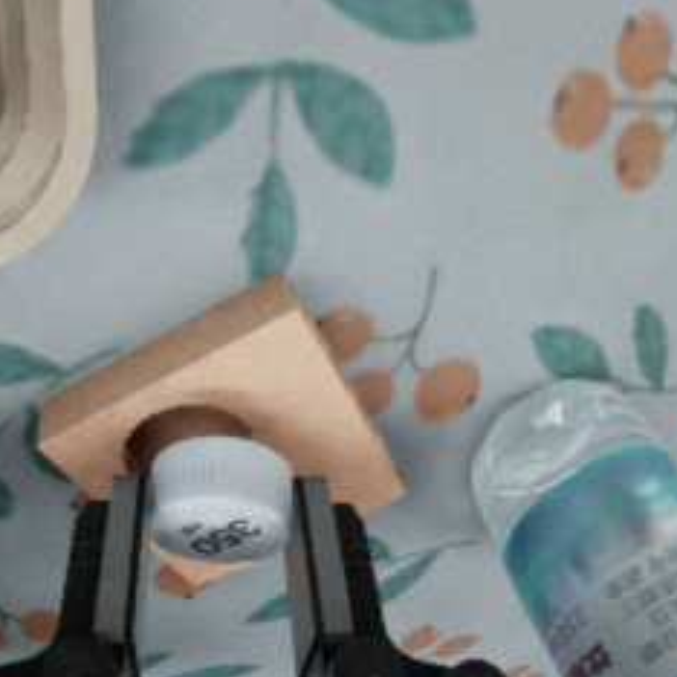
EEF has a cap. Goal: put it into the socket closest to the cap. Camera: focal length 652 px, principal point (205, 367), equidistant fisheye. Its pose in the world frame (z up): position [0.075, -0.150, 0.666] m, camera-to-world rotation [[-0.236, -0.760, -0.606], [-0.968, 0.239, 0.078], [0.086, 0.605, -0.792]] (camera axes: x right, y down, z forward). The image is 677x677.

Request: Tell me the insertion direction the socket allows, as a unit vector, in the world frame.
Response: [0.00, 0.00, -1.00]

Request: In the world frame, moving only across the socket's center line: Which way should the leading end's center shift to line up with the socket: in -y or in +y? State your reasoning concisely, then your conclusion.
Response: Move right ≈ -6.6 mm, along [-0.16, -0.99, 0.00]
Move away from the camera ≈ 9.2 mm, along [-0.99, 0.16, 0.00]
y: -6.6 × -0.99 + 9.2 × 0.16 = 8.0 mm
=> +y

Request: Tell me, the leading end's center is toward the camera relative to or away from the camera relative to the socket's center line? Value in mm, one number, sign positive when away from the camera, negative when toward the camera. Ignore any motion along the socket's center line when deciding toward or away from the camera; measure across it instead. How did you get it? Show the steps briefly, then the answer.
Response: Leading end at (221, 475), socket at (190, 456)
Gap along the axis ≈ 15.9 mm
Pushed straight in, it lands at (214, 424)
Its miss has a component of 28.2 px toward the camera
Scale that way ≈ 3.07 px/mm
Offset = 28.2 / 3.07 = 9.2 mm
=> -9.2

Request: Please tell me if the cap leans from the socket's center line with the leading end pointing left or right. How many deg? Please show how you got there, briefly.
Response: Leading end at (221, 475)
10 mm back along its center line: (219, 516)
If it were straight, that would be at (226, 511)
The difference has a component of 8.2 px left
At about 4.96 px/mm, that's 8.2 / 4.96 = 1.7 mm
Its tail end leans asin(1.7 / 10) = 10° that way, so its leading end points right
=> 10° right

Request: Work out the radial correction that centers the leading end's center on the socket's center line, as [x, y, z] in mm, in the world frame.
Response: [-8.0, 7.9, 0.0]

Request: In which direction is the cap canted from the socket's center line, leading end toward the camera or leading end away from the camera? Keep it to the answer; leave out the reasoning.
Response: toward

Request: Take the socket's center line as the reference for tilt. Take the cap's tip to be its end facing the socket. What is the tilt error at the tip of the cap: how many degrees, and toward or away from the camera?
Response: 11° toward the camera

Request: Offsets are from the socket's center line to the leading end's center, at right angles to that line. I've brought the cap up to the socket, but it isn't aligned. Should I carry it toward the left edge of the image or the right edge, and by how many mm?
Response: The left edge, 6.6 mm

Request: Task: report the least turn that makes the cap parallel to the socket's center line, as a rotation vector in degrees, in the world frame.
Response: [11, 9, 0]

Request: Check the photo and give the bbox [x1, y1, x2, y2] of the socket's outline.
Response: [122, 405, 256, 500]

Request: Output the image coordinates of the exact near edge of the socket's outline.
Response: (183, 405)

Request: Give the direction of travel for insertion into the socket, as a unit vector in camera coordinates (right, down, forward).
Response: [-0.09, -0.60, 0.79]

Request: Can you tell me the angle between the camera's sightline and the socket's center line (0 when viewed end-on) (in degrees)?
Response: 45

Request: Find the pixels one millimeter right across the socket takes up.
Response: 4.2

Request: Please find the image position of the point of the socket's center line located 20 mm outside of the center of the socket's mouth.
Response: (196, 520)
